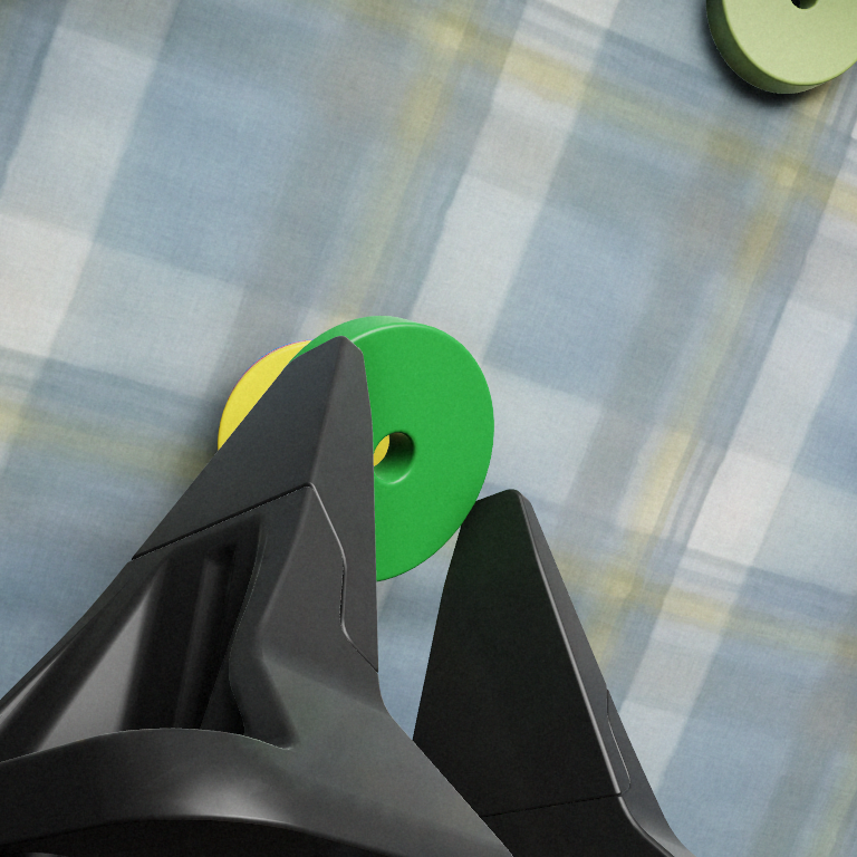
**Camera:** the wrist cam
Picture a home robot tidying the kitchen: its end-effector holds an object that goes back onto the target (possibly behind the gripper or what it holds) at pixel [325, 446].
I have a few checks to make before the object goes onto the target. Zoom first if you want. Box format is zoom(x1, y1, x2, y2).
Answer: zoom(100, 90, 600, 590)
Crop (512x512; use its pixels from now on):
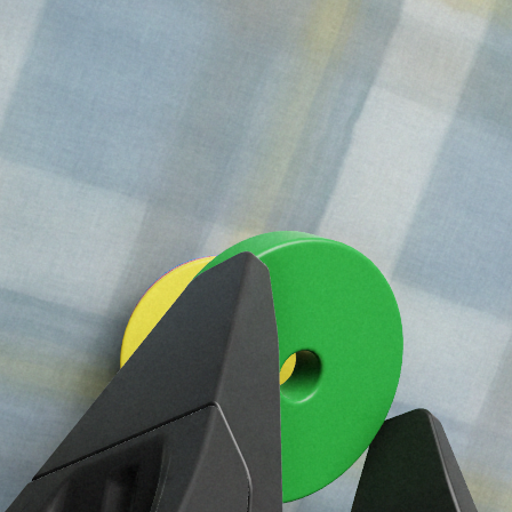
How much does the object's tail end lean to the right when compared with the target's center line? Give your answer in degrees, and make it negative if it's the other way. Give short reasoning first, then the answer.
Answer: Leading end at [273, 362]
10 mm back along its center line: [310, 380]
If it were straight, that would be at [282, 371]
The difference has a component of 29.1 px to the right
At about 6.54 px/mm, that's 29.1 / 6.54 = 4.4 mm
Its tail end leans asin(4.4 / 10) = 26° that way, so its leading end points to the left
Answer: 26
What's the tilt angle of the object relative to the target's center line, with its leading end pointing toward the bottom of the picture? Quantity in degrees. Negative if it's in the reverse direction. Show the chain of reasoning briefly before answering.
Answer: Leading end at [273, 362]
10 mm back along its center line: [310, 380]
If it were straight, that would be at [282, 371]
The difference has a component of 11.1 px toward the bottom of the picture
At about 6.54 px/mm, that's 11.1 / 6.54 = 1.7 mm
Its tail end leans asin(1.7 / 10) = 10° that way, so its leading end points toward the top of the picture
Answer: -10
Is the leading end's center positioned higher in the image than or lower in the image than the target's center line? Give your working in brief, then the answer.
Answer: Leading end at [273, 362], target at [230, 364]
Gap along the axis ≈ 32.8 mm
Pushed straight on, it lands at [252, 340]
Its miss has a component of 22.9 px toward the top of the picture
Scale that way ≈ 4.98 px/mm
Offset = 22.9 / 4.98 = 4.6 mm
Answer: higher
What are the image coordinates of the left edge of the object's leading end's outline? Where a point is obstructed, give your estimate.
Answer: [151, 387]
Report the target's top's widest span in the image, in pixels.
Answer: 219 px
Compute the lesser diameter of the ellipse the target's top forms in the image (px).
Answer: 211 px
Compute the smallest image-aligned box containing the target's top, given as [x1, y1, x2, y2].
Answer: [118, 255, 336, 470]
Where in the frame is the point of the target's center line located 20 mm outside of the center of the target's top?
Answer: [240, 379]
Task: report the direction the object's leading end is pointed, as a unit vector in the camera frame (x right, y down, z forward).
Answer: [-0.61, -0.26, 0.75]
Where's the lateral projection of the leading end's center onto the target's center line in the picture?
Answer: [247, 391]
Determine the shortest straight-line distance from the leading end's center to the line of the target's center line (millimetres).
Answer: 6.3 mm
